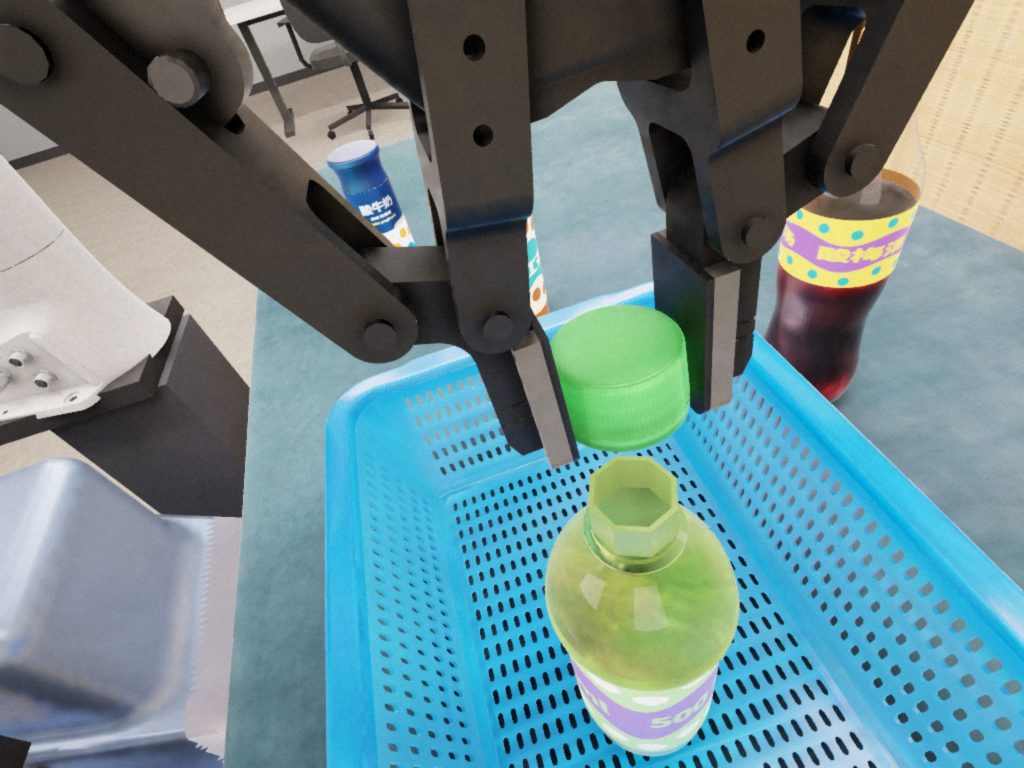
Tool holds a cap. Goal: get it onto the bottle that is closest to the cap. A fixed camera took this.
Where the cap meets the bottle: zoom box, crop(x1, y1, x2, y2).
crop(430, 270, 770, 610)
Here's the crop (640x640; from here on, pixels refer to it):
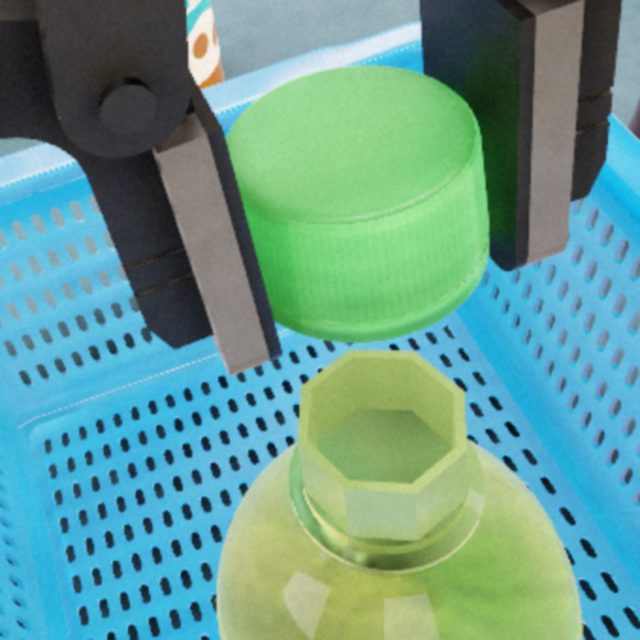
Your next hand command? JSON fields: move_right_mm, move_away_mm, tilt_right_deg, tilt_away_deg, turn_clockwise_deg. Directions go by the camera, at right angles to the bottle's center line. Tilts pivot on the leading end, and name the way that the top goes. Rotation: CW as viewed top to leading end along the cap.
{"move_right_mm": 1.4, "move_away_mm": -4.4, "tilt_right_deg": 2, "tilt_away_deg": -3, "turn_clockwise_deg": 0}
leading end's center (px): (359, 249)
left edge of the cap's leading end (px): (238, 259)
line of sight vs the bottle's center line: 31.8°
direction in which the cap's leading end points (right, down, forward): [0.23, 0.72, 0.65]
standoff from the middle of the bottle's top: 32.1 mm
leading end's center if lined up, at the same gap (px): (372, 275)
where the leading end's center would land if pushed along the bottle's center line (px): (369, 391)
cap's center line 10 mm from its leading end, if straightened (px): (355, 193)
